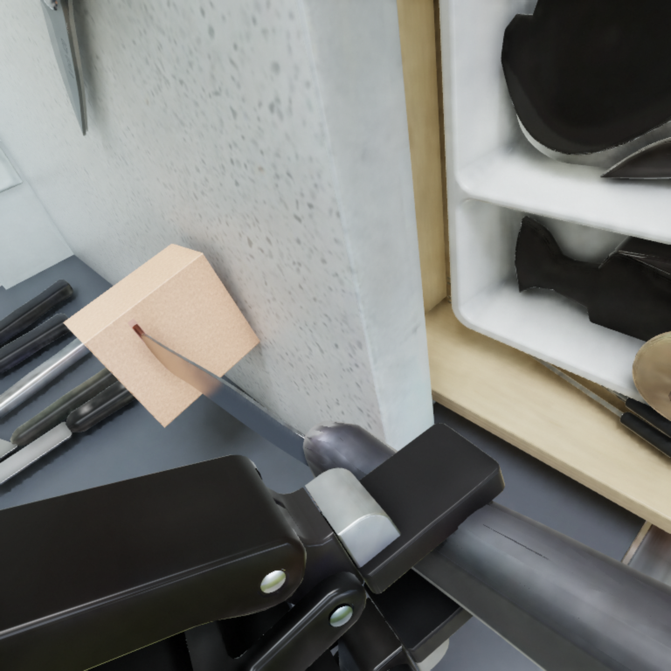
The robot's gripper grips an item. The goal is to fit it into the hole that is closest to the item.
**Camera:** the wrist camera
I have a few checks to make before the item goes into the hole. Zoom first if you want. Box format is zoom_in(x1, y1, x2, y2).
zoom_in(100, 280, 260, 440)
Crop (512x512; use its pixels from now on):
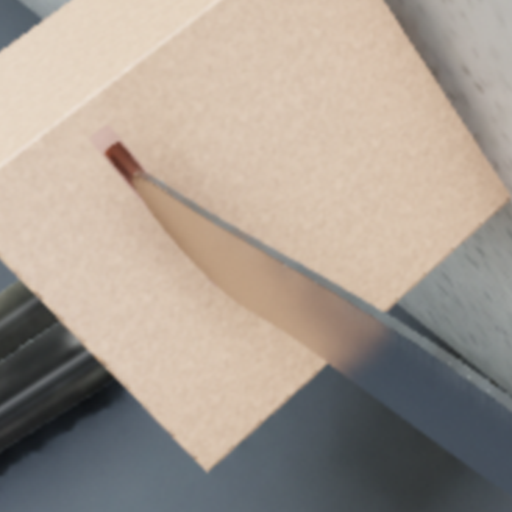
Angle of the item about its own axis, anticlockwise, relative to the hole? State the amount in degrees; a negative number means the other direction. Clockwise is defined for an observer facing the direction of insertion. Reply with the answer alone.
-3
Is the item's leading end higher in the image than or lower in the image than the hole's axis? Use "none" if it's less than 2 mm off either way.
none
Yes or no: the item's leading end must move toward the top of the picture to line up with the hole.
yes
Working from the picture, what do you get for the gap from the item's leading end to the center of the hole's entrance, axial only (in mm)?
0 mm
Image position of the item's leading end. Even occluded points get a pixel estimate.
(159, 217)
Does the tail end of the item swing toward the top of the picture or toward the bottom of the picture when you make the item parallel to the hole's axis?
down
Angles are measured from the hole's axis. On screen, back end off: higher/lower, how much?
Higher, 4°
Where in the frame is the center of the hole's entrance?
(163, 209)
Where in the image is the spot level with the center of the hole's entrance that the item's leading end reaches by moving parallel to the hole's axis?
(158, 216)
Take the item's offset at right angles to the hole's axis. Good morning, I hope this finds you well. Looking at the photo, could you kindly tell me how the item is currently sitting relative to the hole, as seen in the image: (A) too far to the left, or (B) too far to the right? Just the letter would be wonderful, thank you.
A
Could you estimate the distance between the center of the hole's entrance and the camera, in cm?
28.7 cm
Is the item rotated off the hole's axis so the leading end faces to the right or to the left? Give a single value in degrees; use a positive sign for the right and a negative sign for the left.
1
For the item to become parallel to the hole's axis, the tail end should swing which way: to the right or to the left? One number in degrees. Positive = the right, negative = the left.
1
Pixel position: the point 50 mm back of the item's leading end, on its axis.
(271, 289)
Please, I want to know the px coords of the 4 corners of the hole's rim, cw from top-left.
(102, 152), (118, 140), (221, 262), (206, 274)
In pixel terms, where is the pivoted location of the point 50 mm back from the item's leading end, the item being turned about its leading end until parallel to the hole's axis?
(280, 309)
